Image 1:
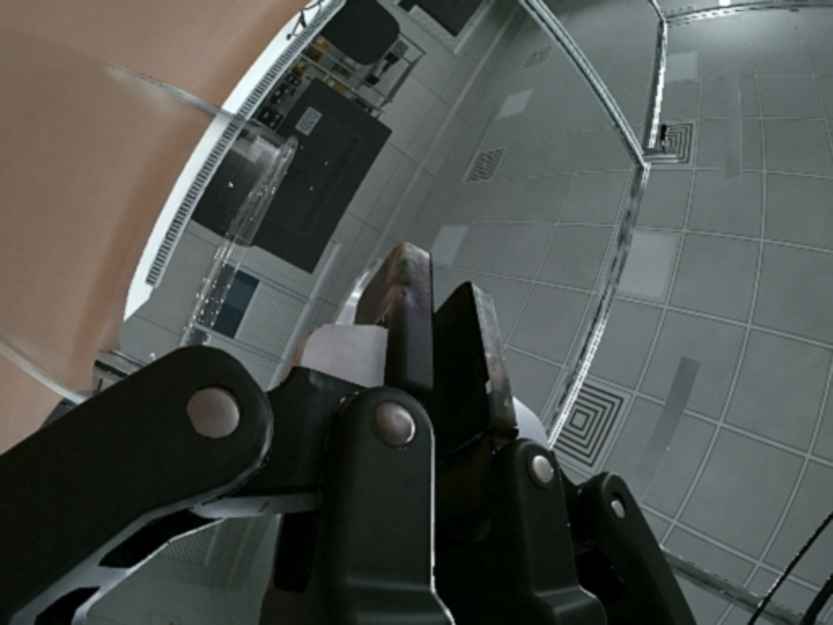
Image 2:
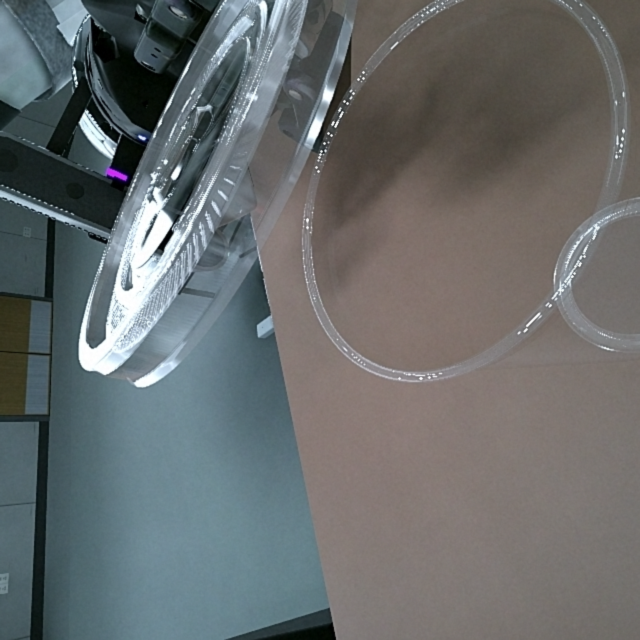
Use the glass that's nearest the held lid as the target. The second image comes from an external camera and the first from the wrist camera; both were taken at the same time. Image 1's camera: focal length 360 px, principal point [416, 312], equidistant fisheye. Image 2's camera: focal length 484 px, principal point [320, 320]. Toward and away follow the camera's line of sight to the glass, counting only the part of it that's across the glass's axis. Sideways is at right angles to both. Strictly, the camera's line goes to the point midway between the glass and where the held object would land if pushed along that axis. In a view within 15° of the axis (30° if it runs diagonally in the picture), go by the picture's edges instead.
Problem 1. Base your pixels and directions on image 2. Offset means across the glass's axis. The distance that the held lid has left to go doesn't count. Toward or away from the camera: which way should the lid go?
Toward the camera
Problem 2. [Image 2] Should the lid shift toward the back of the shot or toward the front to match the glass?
Toward the front
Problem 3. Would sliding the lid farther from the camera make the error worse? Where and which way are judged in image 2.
Yes
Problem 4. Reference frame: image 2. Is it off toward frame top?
No
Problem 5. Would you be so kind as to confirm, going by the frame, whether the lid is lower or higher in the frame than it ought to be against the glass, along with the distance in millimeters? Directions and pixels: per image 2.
Lower, 13 mm
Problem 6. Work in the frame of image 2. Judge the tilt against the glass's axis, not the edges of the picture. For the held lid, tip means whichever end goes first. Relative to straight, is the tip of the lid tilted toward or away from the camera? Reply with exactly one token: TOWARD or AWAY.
TOWARD
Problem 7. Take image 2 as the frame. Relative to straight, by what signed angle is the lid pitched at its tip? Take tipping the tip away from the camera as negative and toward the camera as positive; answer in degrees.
+10°
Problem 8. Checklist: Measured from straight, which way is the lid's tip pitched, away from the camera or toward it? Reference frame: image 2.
The tip is pitched 10° toward the camera.
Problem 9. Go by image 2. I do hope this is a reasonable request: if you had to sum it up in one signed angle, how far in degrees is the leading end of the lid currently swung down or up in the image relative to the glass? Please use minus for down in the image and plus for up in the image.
-11°
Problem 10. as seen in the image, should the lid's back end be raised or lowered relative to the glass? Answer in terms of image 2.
it should be lowered.
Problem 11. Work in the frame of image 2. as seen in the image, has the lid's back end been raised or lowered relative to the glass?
it's been raised.
